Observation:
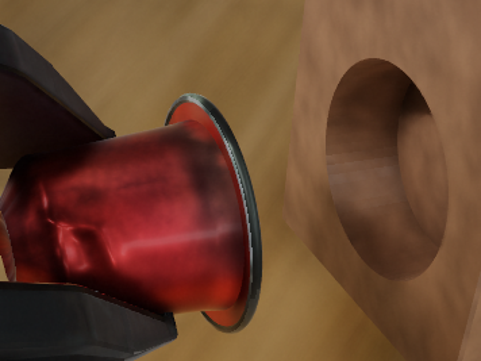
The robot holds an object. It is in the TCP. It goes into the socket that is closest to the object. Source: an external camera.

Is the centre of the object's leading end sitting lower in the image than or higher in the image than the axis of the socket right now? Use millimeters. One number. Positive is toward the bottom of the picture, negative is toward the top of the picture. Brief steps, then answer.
Leading end at (212, 214), socket at (381, 172)
Gap along the axis ≈ 28.7 mm
Pushed straight in, it lands at (373, 187)
Its miss has a component of 14.2 px toward the bottom of the picture
Scale that way ≈ 5.72 px/mm
Offset = 14.2 / 5.72 = 2.5 mm
Answer: 2.5
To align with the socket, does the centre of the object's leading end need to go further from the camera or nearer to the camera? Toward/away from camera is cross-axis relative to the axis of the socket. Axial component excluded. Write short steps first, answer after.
Leading end at (212, 214), socket at (381, 172)
Gap along the axis ≈ 28.7 mm
Pushed straight in, it lands at (373, 187)
Its miss has a component of 9.8 px further from the camera
Scale that way ≈ 2.96 px/mm
Offset = 9.8 / 2.96 = 3.3 mm
Answer: nearer
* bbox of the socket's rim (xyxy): [325, 58, 448, 281]
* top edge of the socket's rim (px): (361, 60)
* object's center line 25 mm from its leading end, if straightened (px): (27, 245)
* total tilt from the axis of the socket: 1°
